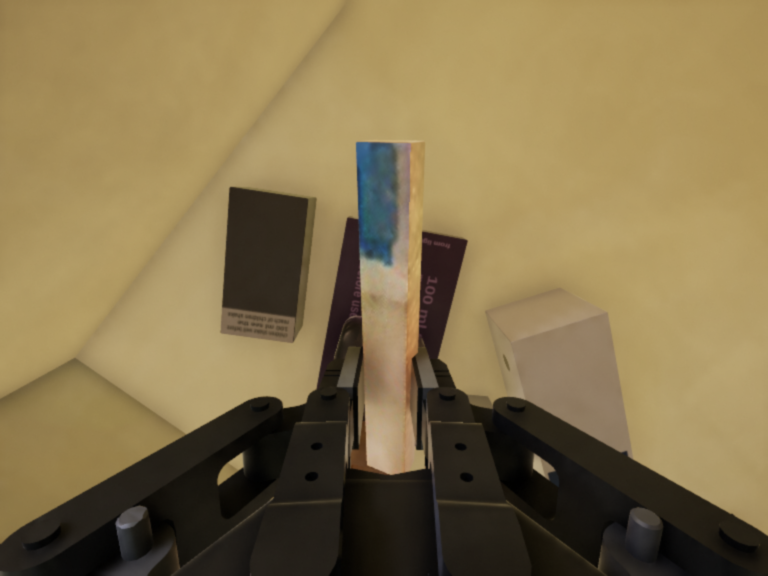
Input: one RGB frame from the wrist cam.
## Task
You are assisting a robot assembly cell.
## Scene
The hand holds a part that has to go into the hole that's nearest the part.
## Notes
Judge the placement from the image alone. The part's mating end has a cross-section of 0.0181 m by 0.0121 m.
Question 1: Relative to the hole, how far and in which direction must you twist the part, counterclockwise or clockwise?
Twist it 26° counterclockwise.
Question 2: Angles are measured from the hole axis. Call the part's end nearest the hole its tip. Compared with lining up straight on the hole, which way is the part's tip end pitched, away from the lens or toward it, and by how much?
Away from the lens, 13°
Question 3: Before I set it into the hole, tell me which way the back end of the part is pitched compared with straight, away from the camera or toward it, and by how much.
Toward the camera by 13°
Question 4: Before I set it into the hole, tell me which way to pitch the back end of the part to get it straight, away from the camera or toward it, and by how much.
Away from the camera by 13°
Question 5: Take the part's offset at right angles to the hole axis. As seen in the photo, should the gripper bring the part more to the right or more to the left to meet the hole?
It should bring it more to the left.
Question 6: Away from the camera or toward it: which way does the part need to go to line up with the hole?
toward
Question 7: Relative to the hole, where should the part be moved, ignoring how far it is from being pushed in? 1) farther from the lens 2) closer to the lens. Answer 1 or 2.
2
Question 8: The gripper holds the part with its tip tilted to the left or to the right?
The tip is tilted to the right.
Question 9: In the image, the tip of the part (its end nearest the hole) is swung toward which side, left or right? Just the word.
right
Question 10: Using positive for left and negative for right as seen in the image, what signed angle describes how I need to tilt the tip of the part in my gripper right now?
13°
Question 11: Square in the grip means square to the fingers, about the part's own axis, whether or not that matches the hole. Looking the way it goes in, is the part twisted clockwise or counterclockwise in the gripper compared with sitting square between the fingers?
It's twisted clockwise in the gripper.
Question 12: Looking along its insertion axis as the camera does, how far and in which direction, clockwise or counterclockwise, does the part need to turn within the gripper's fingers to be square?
It needs to turn 26° counterclockwise in the fingers.
